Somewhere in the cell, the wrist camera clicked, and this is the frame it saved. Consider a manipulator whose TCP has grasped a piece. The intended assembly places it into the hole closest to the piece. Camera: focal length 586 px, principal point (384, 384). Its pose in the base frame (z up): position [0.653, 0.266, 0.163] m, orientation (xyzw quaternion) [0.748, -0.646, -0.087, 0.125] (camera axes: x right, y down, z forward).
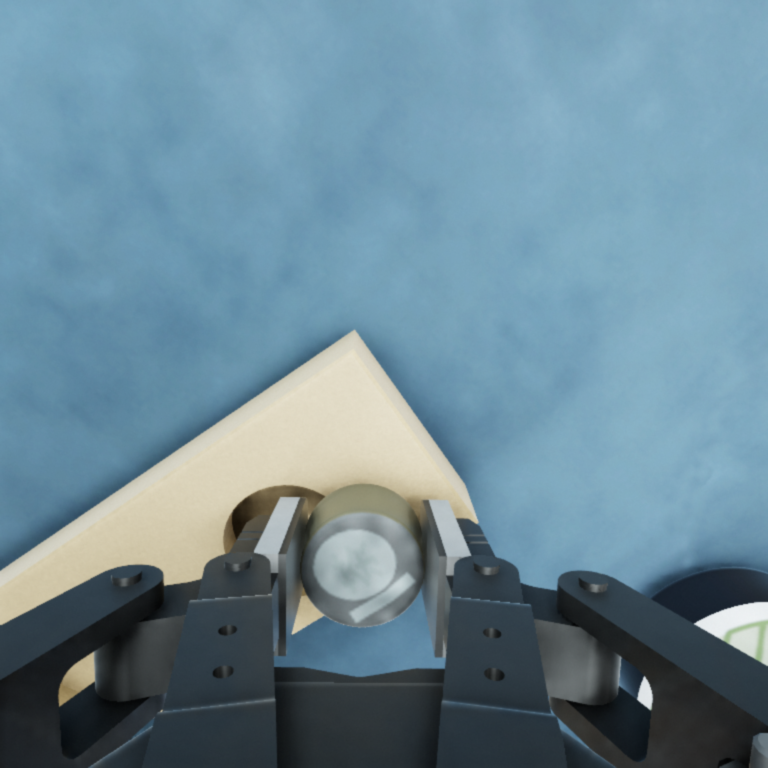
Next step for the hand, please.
Tilt the piece's back end 8.3 degrees away from the viewer, pivoting on its leading end. Shift the piece 19.8 mm to the left and 6.4 mm away from the viewer. Then push it straight in.
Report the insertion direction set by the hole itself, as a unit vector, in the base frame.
[0.00, 0.00, -1.00]
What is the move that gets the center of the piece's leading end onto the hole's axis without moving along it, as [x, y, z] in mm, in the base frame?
[-6.9, 19.6, 0.0]
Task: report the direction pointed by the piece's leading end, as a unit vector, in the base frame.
[-0.14, -0.03, -0.99]
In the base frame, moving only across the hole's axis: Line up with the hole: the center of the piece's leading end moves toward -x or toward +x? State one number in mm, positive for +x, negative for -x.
-6.9
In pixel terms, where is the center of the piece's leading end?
(363, 539)
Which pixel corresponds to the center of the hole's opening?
(288, 543)
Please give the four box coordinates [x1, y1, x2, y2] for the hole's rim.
[223, 485, 352, 597]
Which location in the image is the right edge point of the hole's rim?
(352, 549)
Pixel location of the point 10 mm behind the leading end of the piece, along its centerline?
(363, 556)
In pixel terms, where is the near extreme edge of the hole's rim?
(293, 485)
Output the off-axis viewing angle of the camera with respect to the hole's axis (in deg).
33.2 degrees
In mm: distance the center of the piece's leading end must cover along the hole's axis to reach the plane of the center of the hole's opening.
5.0 mm
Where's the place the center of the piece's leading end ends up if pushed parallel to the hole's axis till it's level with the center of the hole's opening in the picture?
(363, 529)
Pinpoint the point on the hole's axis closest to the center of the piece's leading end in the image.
(285, 553)
